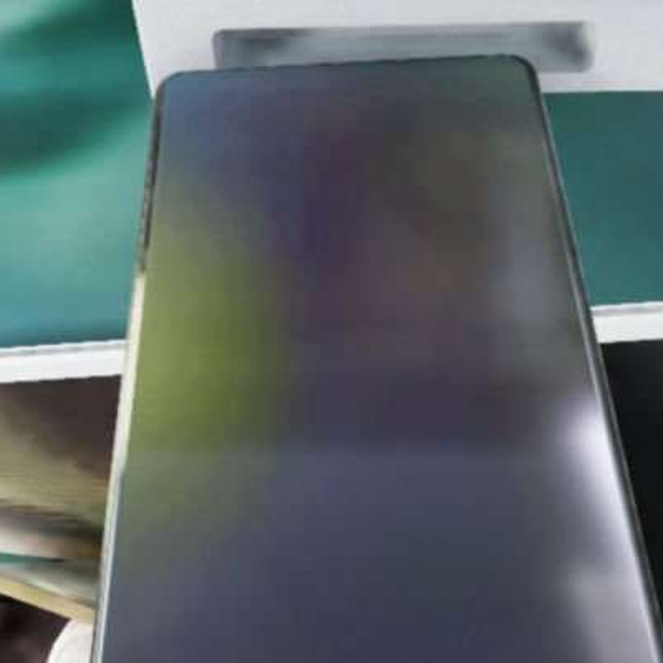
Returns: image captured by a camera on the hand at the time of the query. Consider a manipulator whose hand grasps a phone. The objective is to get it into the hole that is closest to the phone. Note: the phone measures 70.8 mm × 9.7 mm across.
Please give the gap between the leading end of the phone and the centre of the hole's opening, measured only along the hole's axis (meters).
0.0034
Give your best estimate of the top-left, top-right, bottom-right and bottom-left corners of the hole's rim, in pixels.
(209, 29), (600, 20), (592, 72), (217, 79)
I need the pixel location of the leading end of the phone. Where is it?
(344, 77)
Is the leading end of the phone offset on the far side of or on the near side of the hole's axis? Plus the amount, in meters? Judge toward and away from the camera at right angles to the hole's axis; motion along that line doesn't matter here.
0.0041 m to the far side
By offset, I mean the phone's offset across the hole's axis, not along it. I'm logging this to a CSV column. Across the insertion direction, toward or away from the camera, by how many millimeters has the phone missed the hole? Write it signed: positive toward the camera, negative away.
-4.1
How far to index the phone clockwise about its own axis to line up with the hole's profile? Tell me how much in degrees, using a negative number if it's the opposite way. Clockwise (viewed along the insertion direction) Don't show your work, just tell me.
-1
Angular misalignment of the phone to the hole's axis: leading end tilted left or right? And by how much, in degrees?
5° left
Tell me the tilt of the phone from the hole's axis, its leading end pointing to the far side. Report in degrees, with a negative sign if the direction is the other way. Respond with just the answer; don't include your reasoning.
-7
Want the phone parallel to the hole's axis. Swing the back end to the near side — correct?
yes
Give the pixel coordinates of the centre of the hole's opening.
(401, 51)
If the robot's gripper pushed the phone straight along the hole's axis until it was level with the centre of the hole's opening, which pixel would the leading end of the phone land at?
(344, 67)
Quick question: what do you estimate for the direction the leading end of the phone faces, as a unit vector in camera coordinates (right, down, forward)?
[-0.01, -0.80, 0.59]
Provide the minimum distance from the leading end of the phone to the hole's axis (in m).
0.0113
